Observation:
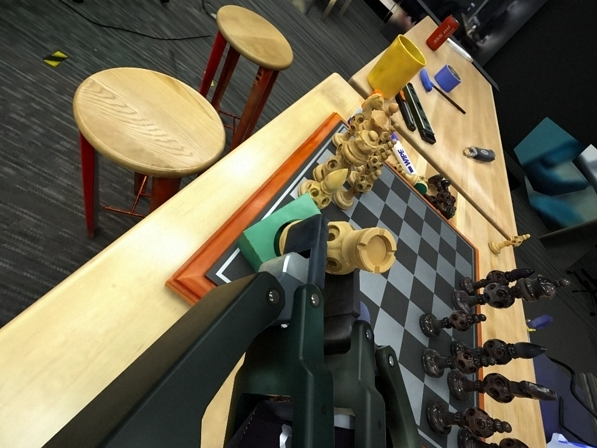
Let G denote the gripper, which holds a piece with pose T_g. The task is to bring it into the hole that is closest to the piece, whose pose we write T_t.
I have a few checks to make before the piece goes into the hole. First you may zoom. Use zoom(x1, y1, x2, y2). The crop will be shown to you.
zoom(260, 150, 450, 340)
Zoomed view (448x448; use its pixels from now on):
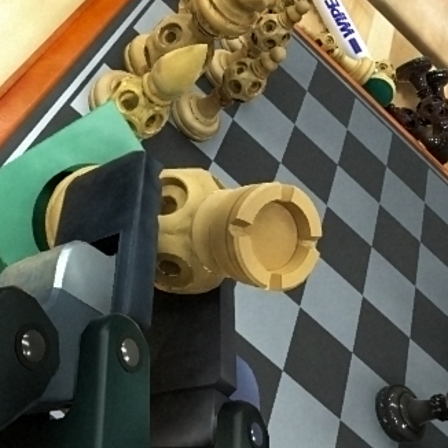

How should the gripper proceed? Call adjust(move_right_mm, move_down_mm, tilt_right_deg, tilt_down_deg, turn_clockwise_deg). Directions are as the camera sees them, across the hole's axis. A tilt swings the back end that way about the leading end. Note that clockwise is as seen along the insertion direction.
adjust(0.9, 0.2, -12, 0, 0)
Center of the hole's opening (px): [90, 221]
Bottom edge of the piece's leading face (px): [96, 278]
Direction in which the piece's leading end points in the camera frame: [-0.38, 0.05, 0.92]
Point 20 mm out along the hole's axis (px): [104, 223]
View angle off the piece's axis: 23°

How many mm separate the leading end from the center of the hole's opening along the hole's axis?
Unclear when looking along the axis: probably 9 to 27 mm. A side view would help.
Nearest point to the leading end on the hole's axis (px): [99, 222]
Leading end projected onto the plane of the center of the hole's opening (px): [87, 220]
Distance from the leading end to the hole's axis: 0.9 mm
